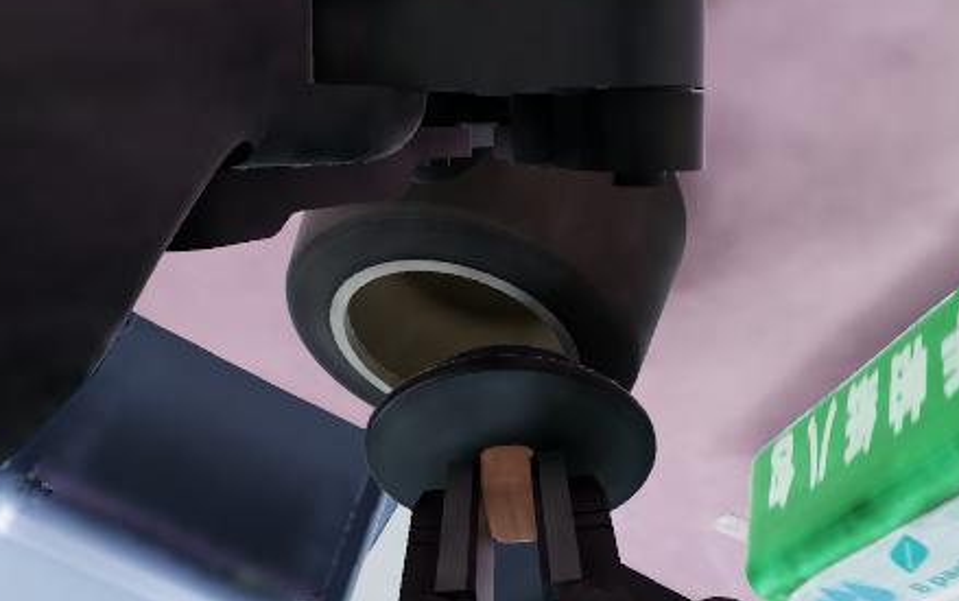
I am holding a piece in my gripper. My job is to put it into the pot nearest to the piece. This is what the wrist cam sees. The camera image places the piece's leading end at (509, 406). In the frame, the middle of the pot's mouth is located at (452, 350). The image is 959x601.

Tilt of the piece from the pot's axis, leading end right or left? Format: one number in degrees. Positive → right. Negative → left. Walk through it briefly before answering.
Leading end at (509, 406)
20 mm back along its center line: (509, 488)
If it were straight, that would be at (488, 488)
The difference has a component of 20.1 px right
At about 4.97 px/mm, that's 20.1 / 4.97 = 4.0 mm
Its tail end leans asin(4.0 / 20) = 12° that way, so its leading end points left
Final answer: -12
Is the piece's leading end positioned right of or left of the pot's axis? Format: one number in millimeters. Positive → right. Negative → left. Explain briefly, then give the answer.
Leading end at (509, 406), pot at (452, 350)
Gap along the axis ≈ 13.8 mm
Pushed straight in, it lands at (523, 356)
Its miss has a component of 69.0 px right
Scale that way ≈ 4.33 px/mm
Offset = 69.0 / 4.33 = 15.9 mm
Final answer: 15.9
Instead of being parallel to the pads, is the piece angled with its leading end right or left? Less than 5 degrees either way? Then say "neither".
neither
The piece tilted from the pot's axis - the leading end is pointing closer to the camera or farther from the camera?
farther
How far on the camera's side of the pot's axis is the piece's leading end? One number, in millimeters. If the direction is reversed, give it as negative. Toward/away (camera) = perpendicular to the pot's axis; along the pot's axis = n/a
5.6
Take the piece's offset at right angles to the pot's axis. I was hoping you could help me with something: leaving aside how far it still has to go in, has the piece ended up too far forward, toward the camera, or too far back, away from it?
forward
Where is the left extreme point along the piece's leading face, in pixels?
(414, 393)
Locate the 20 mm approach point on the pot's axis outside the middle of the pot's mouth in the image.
(428, 422)
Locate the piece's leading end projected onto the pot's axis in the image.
(436, 398)
